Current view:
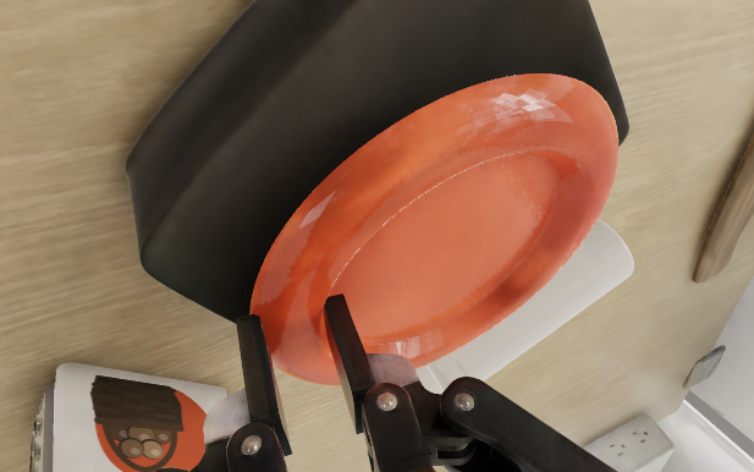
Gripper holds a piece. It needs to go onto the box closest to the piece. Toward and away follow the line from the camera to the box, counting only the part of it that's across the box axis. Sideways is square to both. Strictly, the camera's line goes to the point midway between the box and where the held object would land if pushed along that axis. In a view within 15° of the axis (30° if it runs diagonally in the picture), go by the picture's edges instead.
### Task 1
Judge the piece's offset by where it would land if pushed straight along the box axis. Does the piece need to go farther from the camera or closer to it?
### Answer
Closer to the camera, by 11.6 mm.
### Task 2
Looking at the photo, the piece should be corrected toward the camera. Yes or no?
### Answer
Yes
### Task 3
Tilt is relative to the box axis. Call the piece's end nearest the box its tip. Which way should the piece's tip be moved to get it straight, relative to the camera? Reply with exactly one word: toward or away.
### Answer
away
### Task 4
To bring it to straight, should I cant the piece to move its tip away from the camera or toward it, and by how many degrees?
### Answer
Tip away from the camera, 10.9°
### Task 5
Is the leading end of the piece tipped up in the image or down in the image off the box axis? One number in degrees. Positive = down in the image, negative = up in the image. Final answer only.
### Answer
-7.3
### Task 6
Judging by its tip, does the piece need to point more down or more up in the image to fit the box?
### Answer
down
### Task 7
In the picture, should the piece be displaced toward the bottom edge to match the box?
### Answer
No
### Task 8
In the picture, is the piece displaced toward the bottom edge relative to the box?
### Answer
Yes
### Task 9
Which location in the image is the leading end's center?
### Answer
(444, 254)
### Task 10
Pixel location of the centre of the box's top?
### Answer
(431, 188)
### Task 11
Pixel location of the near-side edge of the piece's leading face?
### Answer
(329, 166)
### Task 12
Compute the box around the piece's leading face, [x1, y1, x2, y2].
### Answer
[249, 72, 610, 373]
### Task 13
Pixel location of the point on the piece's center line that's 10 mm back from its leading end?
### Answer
(458, 274)
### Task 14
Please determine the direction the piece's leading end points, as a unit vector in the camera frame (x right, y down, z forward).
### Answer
[-0.46, -0.70, 0.55]
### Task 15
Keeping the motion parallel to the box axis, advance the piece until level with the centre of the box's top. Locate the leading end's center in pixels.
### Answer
(421, 230)
